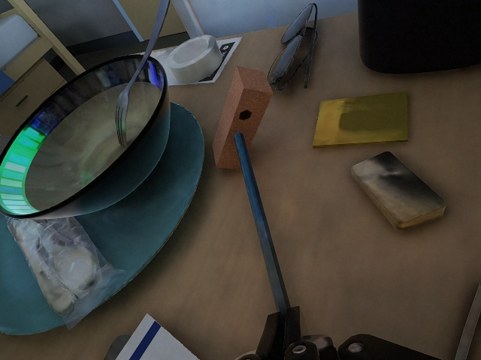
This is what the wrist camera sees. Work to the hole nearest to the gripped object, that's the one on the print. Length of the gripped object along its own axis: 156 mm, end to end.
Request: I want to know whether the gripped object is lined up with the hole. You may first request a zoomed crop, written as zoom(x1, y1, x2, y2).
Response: zoom(190, 100, 290, 200)
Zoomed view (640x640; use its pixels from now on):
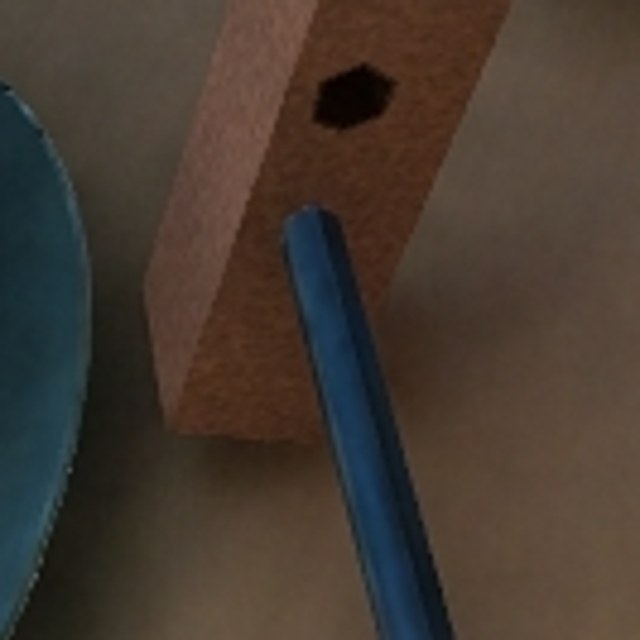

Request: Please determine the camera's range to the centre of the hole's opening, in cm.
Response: 22.0 cm

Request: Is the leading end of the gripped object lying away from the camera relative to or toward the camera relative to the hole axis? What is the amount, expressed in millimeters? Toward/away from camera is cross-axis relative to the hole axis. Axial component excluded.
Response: 9 mm away

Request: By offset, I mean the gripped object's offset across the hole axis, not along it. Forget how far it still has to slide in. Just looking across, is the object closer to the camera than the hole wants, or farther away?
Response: farther away

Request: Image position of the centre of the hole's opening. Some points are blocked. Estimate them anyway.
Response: (353, 97)

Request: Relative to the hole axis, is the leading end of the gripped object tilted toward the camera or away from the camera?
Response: Toward

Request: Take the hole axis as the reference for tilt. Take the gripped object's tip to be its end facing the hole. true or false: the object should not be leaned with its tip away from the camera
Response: false

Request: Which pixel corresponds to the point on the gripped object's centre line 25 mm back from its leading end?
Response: (350, 386)

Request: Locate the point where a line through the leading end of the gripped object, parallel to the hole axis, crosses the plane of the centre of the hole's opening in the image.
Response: (295, 176)

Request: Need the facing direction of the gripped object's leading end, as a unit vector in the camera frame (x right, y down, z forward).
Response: [-0.19, -0.82, 0.55]

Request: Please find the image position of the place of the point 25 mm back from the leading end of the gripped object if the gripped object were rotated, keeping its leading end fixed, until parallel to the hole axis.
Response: (344, 369)

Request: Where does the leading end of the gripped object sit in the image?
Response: (307, 223)

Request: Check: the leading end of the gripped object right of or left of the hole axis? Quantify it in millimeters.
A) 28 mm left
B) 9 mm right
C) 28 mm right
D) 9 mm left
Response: D

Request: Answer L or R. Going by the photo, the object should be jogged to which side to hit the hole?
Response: R
